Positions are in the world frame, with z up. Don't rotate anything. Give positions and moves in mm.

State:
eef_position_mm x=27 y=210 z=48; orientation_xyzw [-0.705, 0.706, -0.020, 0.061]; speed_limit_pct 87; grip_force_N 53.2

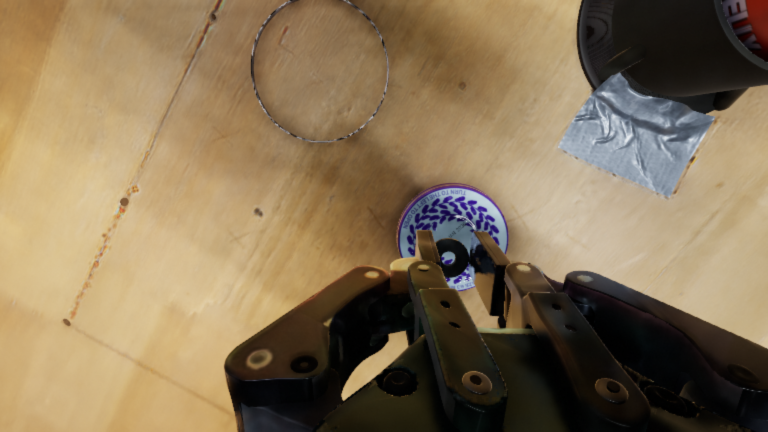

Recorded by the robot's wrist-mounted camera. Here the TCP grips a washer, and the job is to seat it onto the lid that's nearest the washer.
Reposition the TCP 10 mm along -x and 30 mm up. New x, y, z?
x=17 y=210 z=78
